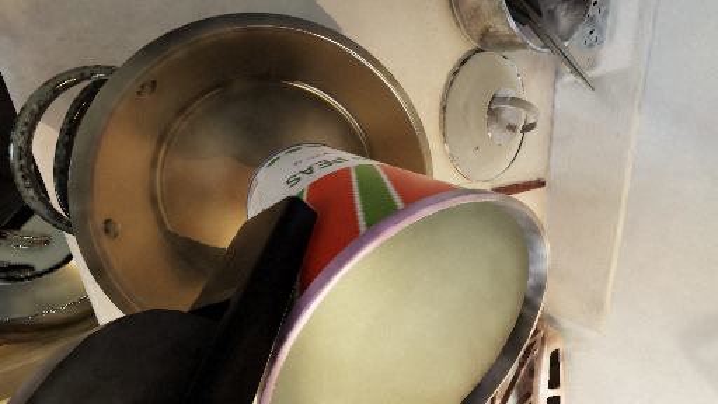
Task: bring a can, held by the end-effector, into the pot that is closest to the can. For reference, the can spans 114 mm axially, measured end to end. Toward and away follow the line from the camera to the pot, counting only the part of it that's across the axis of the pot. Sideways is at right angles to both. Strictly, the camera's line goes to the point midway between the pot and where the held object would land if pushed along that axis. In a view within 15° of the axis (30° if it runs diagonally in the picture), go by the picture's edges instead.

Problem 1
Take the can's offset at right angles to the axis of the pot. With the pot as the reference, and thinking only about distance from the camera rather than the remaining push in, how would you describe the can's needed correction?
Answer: Further from the camera
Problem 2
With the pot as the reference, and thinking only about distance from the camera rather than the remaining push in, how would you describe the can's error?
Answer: Closer to the camera than the target
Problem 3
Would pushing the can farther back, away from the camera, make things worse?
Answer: No
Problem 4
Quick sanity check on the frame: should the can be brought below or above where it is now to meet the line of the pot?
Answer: Below
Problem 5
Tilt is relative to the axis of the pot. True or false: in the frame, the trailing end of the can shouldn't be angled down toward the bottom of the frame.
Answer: True
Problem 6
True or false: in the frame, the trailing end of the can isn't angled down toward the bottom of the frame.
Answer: False
